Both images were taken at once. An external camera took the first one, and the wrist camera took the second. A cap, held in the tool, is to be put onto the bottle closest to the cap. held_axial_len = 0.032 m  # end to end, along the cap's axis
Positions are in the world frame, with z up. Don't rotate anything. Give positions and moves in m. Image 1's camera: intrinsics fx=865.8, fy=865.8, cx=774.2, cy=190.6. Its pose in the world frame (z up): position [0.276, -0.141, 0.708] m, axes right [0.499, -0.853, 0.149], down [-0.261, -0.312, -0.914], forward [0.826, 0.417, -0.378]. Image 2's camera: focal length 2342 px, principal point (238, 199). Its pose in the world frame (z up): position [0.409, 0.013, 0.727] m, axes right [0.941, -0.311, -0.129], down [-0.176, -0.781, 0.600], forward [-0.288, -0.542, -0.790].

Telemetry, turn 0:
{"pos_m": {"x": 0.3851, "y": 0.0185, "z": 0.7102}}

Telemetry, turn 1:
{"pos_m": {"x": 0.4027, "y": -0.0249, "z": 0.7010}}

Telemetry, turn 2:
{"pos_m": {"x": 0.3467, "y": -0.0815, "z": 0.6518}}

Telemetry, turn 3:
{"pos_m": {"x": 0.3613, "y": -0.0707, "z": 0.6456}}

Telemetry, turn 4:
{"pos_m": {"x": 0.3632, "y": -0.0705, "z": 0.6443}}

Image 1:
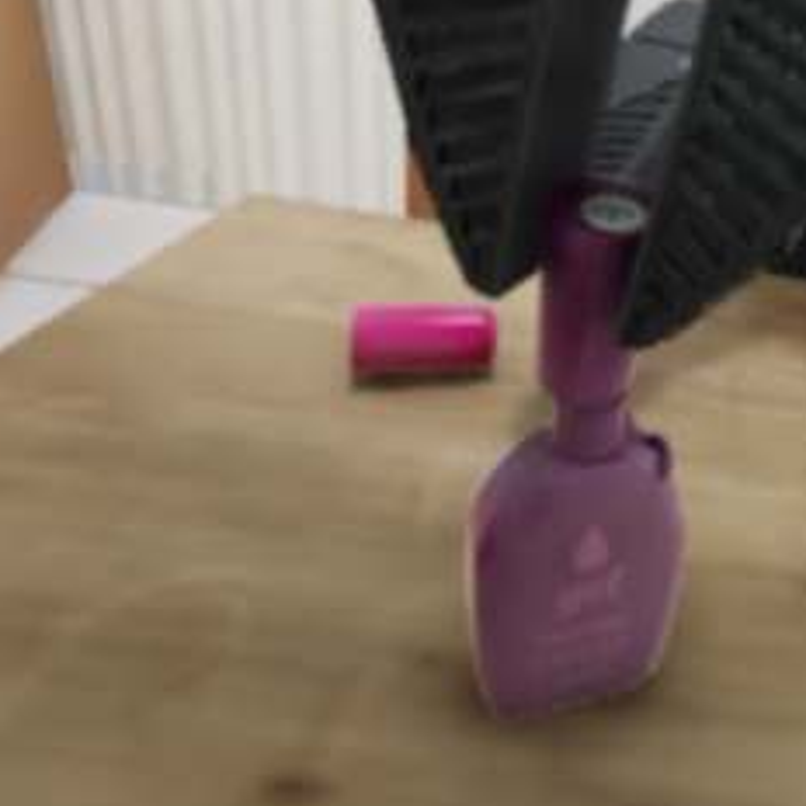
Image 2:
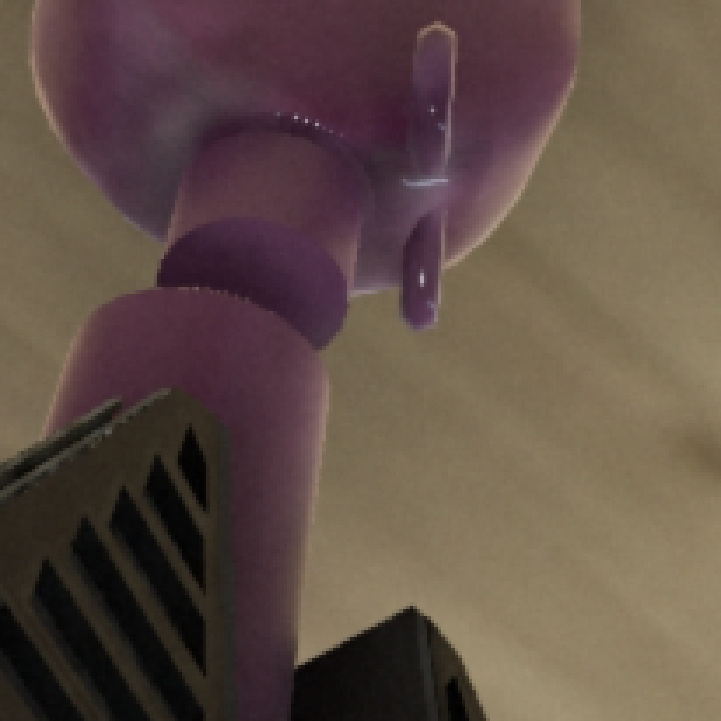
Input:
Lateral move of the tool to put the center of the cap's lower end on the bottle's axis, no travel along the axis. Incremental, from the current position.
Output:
{"x": 0.0025, "y": 0.0004, "z": 0.0000}
